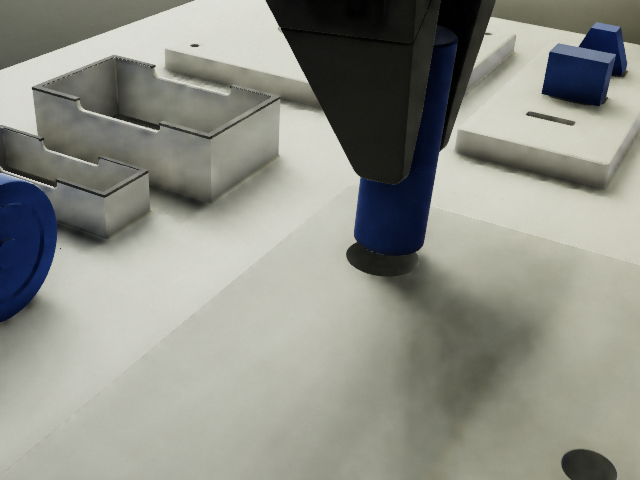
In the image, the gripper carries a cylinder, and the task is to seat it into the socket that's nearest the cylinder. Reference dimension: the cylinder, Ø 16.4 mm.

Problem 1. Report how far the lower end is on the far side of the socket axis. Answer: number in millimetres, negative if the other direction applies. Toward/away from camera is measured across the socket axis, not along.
1.4
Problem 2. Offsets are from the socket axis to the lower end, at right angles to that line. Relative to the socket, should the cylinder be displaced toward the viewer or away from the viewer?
Toward the viewer
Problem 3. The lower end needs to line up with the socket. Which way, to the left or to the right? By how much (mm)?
left, 1.0 mm
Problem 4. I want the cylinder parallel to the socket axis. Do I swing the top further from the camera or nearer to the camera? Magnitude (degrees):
further, 1 degree
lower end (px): (388, 238)
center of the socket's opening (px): (382, 256)
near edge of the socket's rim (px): (380, 275)
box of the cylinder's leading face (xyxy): [353, 220, 423, 257]
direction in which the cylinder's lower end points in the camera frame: [-0.08, 0.85, 0.51]
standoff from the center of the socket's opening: 4.2 mm
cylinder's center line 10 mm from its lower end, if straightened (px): (392, 200)
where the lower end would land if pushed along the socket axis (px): (386, 253)
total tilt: 2 degrees
